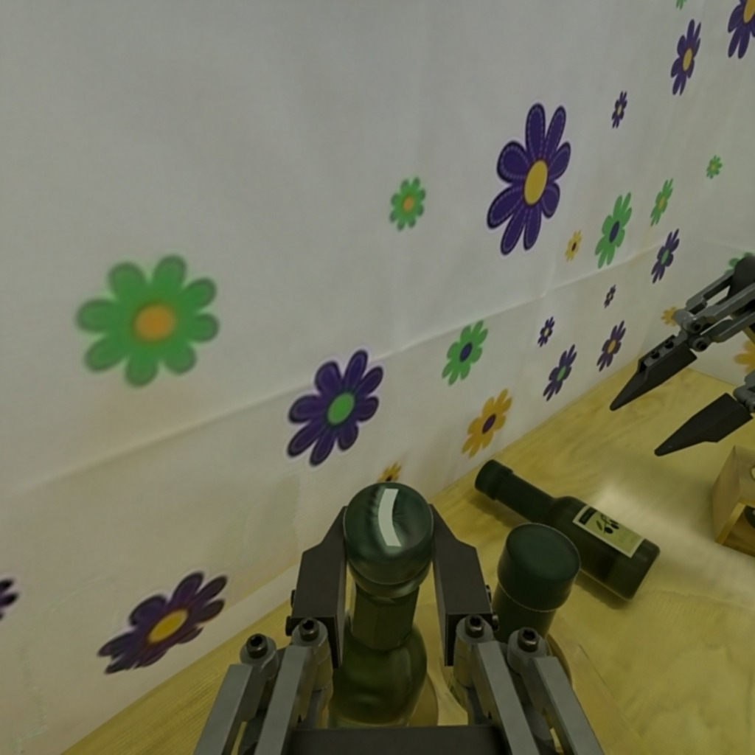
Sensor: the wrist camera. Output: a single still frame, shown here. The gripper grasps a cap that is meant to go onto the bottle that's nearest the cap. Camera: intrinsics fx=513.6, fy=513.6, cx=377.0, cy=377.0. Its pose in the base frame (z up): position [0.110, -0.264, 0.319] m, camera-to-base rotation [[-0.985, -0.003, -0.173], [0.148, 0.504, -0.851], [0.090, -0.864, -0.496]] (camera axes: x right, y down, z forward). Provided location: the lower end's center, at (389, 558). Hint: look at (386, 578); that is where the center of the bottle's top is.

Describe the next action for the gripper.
Tilt the cap's upper end 5 degrees to the right and 13 degrees further from the camera, pivoting on its lower end. Then slide it straight on.
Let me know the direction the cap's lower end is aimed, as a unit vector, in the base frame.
[-0.15, -0.19, -0.97]
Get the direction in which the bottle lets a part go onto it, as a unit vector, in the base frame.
[0.00, 0.00, -1.00]
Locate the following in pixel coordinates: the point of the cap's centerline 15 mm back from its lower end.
(388, 537)
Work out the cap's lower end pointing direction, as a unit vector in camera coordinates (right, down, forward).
[0.03, 0.74, 0.67]
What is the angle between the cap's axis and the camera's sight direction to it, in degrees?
28
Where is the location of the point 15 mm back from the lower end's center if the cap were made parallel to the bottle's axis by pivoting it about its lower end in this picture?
(393, 530)
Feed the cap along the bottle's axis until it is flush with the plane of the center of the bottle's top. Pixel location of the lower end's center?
(386, 579)
